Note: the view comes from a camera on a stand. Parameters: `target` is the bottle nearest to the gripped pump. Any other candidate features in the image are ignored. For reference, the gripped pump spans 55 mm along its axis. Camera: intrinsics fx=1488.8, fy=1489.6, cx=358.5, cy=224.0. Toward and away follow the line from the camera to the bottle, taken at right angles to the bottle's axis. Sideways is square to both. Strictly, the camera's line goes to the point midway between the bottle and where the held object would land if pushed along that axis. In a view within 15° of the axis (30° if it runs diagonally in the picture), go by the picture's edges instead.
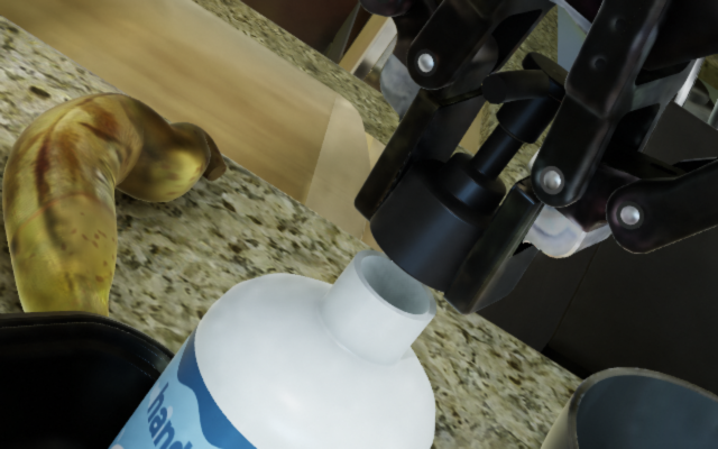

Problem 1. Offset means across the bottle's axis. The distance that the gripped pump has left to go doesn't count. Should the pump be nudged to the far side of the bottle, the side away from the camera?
Yes
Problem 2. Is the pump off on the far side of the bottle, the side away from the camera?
No
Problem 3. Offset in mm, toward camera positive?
2.7 mm
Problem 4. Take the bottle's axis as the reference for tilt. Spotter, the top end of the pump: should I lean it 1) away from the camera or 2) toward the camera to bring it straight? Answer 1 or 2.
2
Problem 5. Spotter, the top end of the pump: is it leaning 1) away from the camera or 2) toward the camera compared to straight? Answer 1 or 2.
1
